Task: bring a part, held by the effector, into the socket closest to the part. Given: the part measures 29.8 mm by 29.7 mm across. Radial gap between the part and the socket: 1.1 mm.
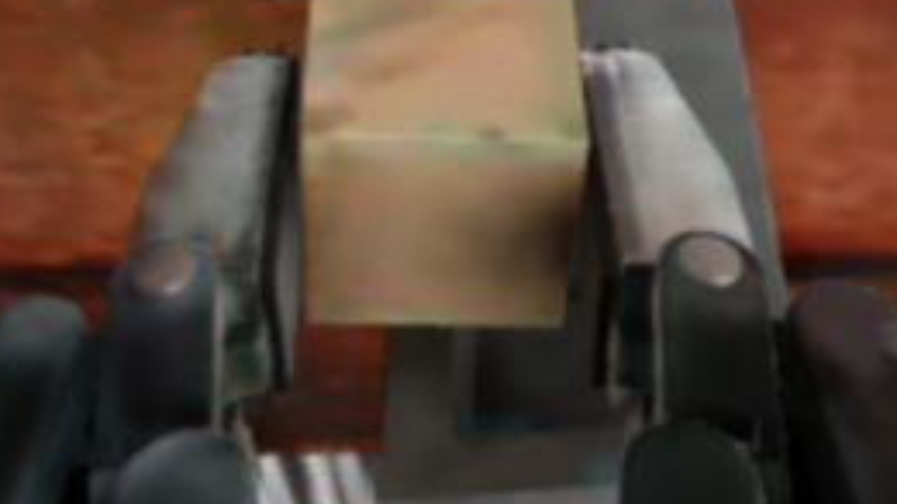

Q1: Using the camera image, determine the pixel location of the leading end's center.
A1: (432, 230)
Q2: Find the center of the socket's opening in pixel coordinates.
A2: (584, 318)
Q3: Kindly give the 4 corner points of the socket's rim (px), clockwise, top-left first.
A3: (457, 233), (703, 209), (732, 416), (450, 439)
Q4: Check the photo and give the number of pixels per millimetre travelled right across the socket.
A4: 8.2
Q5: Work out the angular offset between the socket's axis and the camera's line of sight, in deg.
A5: 40°
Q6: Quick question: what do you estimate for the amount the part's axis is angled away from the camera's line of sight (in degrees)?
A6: 43°
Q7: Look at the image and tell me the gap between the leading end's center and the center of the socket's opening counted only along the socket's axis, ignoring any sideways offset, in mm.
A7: 10.1 mm
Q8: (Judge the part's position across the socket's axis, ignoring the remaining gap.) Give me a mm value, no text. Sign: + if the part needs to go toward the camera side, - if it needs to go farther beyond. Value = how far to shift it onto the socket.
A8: 9.9
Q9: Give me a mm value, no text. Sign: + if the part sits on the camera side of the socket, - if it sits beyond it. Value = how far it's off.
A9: -9.9
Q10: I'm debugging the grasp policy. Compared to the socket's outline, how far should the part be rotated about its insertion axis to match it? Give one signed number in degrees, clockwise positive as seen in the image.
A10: 2°
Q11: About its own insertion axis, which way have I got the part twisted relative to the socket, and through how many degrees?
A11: Counterclockwise, through 2 degrees.
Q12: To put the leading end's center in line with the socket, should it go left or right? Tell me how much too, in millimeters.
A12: Right, 15.9 mm
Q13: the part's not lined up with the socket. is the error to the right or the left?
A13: to the left
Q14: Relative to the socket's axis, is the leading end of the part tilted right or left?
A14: Left
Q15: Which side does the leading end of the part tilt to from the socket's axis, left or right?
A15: Left
